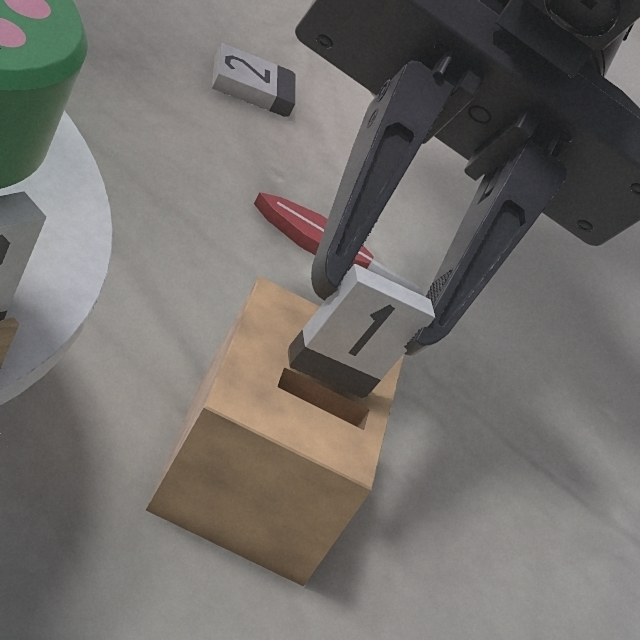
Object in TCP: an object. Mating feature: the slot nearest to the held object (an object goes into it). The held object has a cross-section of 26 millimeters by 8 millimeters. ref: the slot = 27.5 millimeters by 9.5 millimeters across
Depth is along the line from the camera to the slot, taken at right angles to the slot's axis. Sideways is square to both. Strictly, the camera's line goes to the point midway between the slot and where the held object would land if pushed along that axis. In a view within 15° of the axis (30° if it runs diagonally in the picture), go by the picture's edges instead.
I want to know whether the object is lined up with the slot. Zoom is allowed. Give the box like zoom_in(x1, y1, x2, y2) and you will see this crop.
zoom_in(180, 290, 410, 520)
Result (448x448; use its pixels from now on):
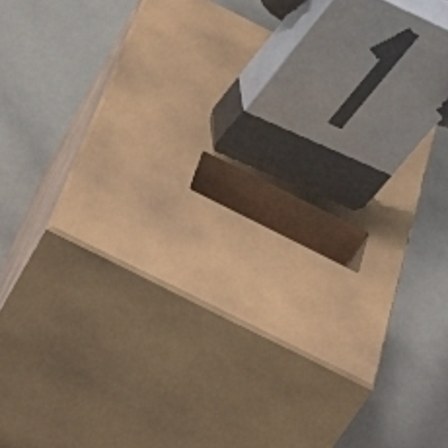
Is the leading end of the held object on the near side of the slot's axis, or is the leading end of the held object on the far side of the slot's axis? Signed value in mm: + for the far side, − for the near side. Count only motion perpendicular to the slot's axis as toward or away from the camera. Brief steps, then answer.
Lower end at (282, 166), slot at (280, 211)
Gap along the axis ≈ 3.9 mm
Pushed straight in, it lands at (270, 185)
Its miss has a component of 17.3 px to the far side
Scale that way ≈ 4.23 px/mm
Offset = 17.3 / 4.23 = 4.1 mm
Answer: 4.1
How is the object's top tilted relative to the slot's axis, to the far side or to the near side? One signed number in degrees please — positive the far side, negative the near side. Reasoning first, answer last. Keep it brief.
Lower end at (282, 166)
30 mm back along its center line: (399, 25)
If it were straight, that would be at (373, 22)
The difference has a component of 13.4 px to the far side
At about 3.97 px/mm, that's 13.4 / 3.97 = 3.4 mm
Its top leans asin(3.4 / 30) = 7° that way, so its lower end points to the near side
Answer: 7
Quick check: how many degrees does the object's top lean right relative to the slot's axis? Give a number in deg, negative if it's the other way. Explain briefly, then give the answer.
Lower end at (282, 166)
30 mm back along its center line: (399, 25)
If it were straight, that would be at (373, 22)
The difference has a component of 23.7 px right
At about 7.15 px/mm, that's 23.7 / 7.15 = 3.3 mm
Its top leans asin(3.3 / 30) = 6° that way, so its lower end points left
Answer: 6
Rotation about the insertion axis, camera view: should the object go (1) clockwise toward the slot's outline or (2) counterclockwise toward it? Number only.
1
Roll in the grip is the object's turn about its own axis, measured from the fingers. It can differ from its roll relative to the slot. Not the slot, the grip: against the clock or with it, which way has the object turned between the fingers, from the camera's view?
against
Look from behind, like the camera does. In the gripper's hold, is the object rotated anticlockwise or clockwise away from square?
It's rotated anticlockwise by 18 degrees.
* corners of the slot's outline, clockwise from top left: (202, 150), (369, 233), (358, 273), (188, 188)
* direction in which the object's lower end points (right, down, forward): [-0.55, 0.68, 0.49]
